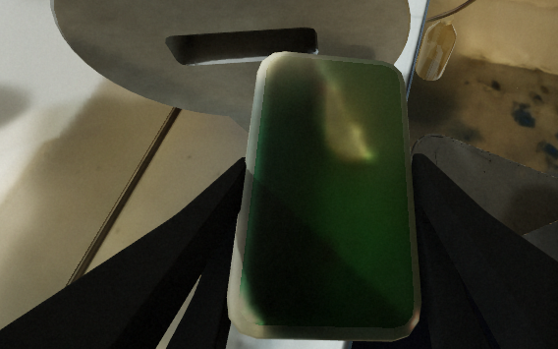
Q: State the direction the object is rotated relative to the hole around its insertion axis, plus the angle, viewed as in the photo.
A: clockwise, 10°
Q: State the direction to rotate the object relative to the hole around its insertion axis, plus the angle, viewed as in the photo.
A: counterclockwise, 10°
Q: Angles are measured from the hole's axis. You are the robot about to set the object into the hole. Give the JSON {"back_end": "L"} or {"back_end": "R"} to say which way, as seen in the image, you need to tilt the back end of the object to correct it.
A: {"back_end": "R"}
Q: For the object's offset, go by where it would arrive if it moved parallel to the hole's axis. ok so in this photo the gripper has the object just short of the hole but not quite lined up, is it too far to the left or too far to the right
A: too far to the right
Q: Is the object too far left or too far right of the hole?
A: right
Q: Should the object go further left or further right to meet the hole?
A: left
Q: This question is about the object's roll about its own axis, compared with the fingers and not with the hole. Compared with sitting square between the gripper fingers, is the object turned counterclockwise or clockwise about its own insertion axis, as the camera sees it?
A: Clockwise
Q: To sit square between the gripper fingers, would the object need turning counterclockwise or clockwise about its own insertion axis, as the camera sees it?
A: Counterclockwise
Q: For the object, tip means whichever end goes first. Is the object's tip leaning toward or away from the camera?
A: It's leaning toward the camera.
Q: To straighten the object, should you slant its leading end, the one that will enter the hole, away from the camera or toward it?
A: away
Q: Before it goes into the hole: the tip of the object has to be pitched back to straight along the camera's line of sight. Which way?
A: Away from the lens
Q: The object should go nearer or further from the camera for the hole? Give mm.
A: Further, 2.9 mm.
